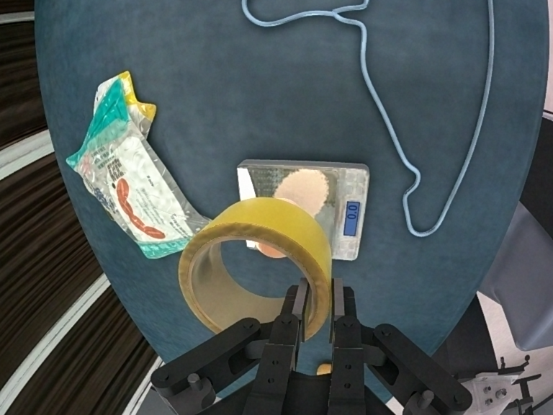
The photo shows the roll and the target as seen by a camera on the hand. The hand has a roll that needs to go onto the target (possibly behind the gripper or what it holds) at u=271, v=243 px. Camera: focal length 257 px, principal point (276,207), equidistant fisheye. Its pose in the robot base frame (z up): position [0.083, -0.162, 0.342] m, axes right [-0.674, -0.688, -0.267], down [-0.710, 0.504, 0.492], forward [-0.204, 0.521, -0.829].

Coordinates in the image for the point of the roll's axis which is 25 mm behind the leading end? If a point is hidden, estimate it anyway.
(259,274)
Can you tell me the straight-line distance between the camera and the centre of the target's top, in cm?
21.7 cm
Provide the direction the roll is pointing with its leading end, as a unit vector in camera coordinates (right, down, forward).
[0.20, -0.31, 0.93]
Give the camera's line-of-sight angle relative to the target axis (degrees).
41.8
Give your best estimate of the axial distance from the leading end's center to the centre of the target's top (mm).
15.0
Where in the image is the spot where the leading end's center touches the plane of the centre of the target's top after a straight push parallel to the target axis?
(272,246)
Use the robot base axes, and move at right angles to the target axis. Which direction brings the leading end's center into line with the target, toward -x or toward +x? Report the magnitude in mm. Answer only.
2.7 mm +x
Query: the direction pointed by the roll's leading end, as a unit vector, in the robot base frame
[-0.11, 0.19, -0.98]
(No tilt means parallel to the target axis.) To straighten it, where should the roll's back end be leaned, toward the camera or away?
It should be leaned away from the camera.
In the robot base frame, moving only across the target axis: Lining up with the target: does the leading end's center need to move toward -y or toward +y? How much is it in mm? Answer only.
1.5 mm -y
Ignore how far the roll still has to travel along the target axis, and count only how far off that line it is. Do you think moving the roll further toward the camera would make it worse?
No
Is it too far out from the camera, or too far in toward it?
Too far out from the camera, 2.6 mm.
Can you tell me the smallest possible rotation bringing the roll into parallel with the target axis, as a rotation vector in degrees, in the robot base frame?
[-11, -6, 0]
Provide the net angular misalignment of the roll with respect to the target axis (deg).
12.7
